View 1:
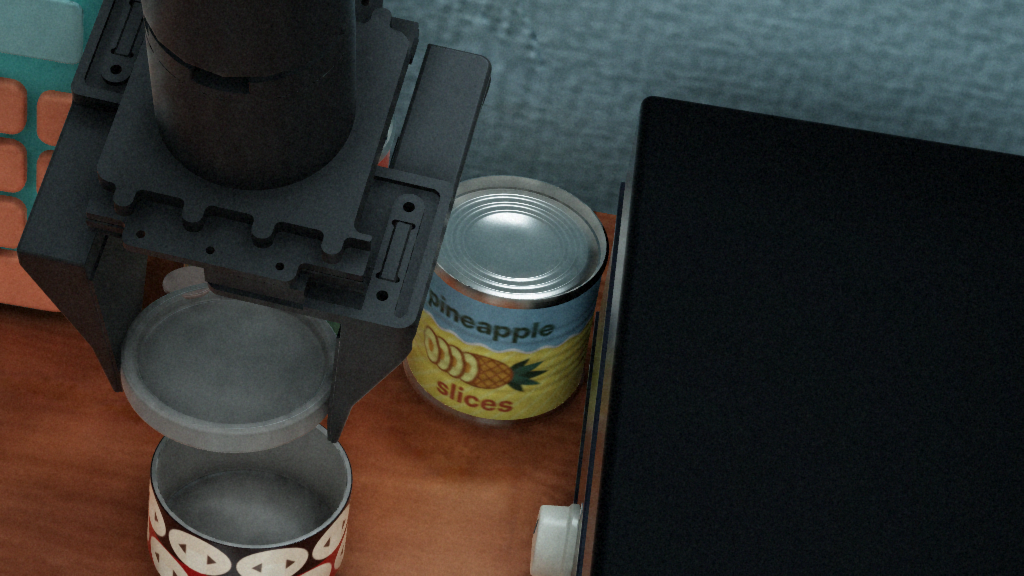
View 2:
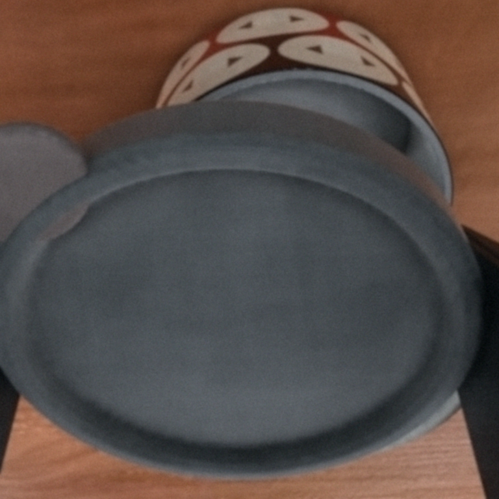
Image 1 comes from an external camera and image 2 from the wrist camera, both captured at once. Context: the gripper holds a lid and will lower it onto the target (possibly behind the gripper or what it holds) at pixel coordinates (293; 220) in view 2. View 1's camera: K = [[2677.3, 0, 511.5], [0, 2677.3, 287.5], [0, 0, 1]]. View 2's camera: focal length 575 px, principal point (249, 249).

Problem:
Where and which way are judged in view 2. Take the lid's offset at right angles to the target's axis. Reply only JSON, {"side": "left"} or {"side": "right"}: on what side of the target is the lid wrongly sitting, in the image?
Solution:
{"side": "left"}
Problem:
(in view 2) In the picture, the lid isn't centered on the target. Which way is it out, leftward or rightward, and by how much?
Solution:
Leftward, 10.5 mm
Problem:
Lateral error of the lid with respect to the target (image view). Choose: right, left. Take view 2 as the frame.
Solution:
Left
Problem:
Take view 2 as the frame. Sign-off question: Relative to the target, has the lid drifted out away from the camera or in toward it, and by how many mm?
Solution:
In toward the camera, 8.5 mm
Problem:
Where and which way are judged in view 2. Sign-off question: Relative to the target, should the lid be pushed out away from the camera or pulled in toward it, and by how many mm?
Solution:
Out away from the camera, 8.5 mm
